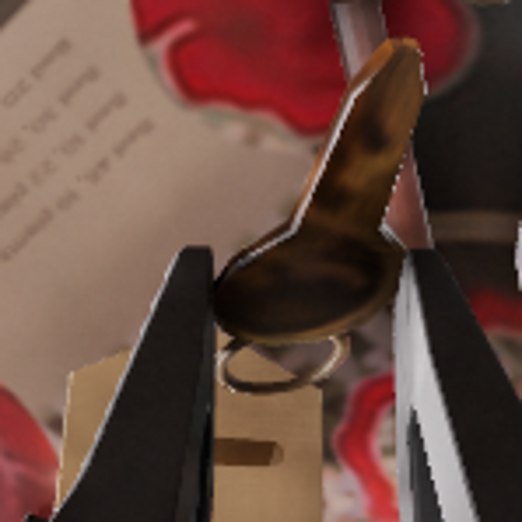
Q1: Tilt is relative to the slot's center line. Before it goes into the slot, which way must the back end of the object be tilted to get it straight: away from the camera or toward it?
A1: The back end must be tilted 7° toward the camera.
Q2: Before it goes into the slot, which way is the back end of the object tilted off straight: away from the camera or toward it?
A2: The back end is tilted 7° away from the camera.
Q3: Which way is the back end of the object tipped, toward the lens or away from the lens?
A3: Away from the lens
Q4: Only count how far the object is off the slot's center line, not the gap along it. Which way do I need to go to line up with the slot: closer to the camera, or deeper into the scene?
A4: Closer to the camera.
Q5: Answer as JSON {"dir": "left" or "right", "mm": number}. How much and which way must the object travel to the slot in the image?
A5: {"dir": "left", "mm": 8.1}
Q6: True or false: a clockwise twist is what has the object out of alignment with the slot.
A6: False
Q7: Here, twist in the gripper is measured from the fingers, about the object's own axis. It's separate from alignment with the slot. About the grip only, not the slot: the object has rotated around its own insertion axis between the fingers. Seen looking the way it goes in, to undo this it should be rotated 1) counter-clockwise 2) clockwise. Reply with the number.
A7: 2
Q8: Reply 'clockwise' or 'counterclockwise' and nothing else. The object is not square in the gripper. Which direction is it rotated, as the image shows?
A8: counterclockwise
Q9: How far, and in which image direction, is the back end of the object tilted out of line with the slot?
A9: 6° to the right
